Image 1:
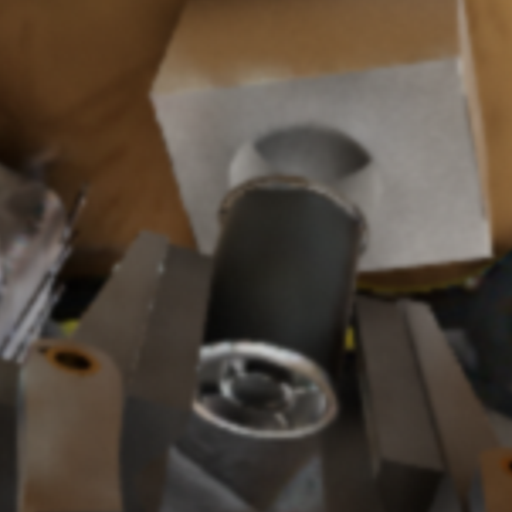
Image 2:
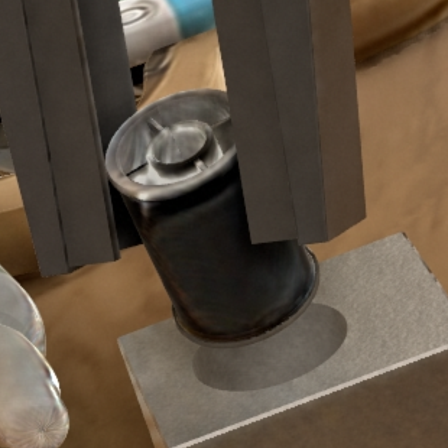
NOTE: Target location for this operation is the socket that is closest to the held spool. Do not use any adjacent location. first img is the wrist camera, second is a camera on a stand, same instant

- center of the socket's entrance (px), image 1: (305, 186)
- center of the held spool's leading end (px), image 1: (293, 226)
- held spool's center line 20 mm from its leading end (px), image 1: (272, 323)
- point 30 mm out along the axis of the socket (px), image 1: (286, 300)
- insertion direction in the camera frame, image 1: [0.08, -0.41, 0.91]
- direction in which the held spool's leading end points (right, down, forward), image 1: [0.14, -0.60, 0.79]
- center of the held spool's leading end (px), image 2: (246, 292)
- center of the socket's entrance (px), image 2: (269, 345)
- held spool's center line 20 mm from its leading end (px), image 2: (205, 203)
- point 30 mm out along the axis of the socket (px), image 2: (218, 188)
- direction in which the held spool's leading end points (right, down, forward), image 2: [0.34, 0.70, 0.63]
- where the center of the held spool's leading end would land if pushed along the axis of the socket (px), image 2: (264, 348)
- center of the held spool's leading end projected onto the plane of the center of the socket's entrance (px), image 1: (300, 188)
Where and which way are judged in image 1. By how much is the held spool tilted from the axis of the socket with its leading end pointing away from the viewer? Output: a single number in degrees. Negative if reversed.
-13
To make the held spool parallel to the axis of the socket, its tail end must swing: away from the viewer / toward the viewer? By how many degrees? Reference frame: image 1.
13° toward
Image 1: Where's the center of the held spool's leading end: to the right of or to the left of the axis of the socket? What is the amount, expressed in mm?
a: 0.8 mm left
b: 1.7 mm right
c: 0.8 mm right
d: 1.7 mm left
a
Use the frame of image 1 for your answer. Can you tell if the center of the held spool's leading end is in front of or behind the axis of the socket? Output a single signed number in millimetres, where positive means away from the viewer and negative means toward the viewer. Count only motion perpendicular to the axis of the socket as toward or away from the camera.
0.6
